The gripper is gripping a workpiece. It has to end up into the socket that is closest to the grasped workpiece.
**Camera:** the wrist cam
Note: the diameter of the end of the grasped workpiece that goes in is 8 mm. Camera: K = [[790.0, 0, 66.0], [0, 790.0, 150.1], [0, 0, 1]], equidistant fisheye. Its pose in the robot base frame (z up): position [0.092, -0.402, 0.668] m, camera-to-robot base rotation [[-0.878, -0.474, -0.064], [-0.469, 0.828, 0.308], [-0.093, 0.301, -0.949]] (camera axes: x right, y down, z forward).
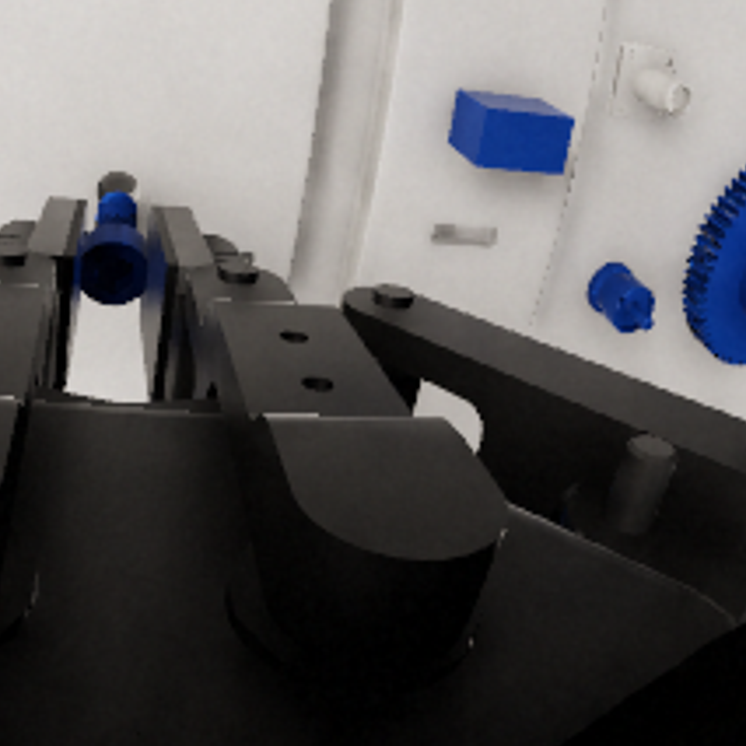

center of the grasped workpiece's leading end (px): [117, 208]
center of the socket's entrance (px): [118, 191]
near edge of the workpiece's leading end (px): [119, 190]
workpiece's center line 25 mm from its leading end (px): [113, 266]
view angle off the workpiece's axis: 23°
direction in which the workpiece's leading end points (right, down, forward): [0.08, -0.33, 0.94]
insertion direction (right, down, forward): [0.09, -0.30, 0.95]
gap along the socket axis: 9 mm
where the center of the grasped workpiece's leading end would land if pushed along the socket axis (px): [118, 193]
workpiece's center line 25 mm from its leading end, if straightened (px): [112, 262]
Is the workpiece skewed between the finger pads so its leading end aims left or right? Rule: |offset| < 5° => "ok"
ok
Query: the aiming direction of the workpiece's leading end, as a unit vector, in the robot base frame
[0.02, -0.02, -1.00]
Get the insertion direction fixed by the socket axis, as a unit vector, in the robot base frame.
[0.00, 0.00, -1.00]
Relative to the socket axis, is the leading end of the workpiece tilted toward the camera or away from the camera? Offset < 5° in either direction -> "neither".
neither
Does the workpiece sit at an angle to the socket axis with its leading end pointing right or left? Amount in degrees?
left, 1°
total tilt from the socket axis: 2°
